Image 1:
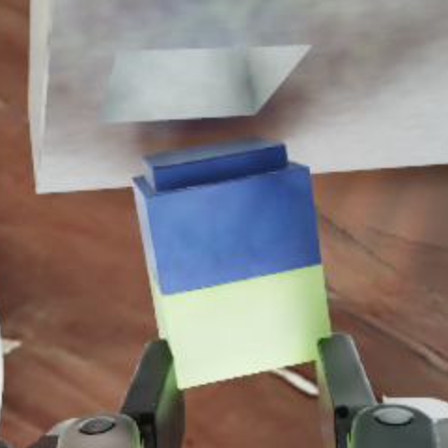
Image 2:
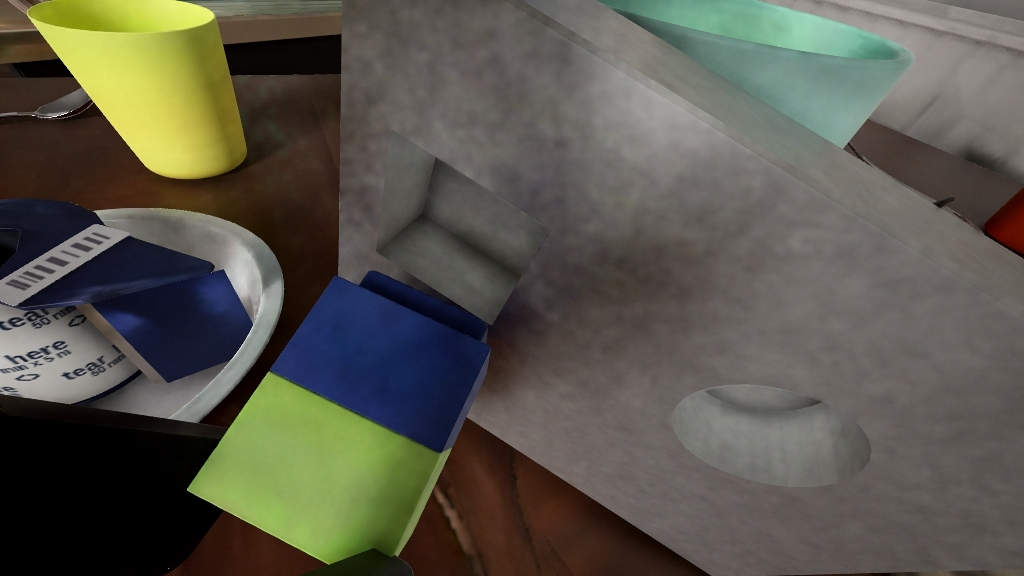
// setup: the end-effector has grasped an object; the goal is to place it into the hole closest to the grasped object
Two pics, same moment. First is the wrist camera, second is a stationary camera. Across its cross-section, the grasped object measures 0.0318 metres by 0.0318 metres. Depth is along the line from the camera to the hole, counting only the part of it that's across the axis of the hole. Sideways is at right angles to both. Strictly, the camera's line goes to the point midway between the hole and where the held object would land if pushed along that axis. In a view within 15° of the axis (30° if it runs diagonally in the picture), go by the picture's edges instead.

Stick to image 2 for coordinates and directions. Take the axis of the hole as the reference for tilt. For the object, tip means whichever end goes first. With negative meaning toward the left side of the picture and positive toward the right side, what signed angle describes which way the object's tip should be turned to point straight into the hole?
+12°

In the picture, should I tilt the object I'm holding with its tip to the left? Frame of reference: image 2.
No

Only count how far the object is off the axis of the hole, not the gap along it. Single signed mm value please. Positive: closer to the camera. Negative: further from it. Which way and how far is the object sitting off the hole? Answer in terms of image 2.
-11.8

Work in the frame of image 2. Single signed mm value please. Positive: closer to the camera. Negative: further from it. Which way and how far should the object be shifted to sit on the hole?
11.8

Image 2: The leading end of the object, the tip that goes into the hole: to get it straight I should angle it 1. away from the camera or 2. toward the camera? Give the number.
1

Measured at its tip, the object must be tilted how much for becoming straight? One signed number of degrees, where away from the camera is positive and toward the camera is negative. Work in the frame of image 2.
+19°

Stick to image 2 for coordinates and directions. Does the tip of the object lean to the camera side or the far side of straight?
It leans to the camera side, by 19°.

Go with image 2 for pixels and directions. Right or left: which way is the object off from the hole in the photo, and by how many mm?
Right, 7.9 mm

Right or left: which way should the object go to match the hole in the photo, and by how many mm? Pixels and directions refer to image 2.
Left, 7.9 mm

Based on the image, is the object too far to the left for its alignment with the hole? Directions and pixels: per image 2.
No
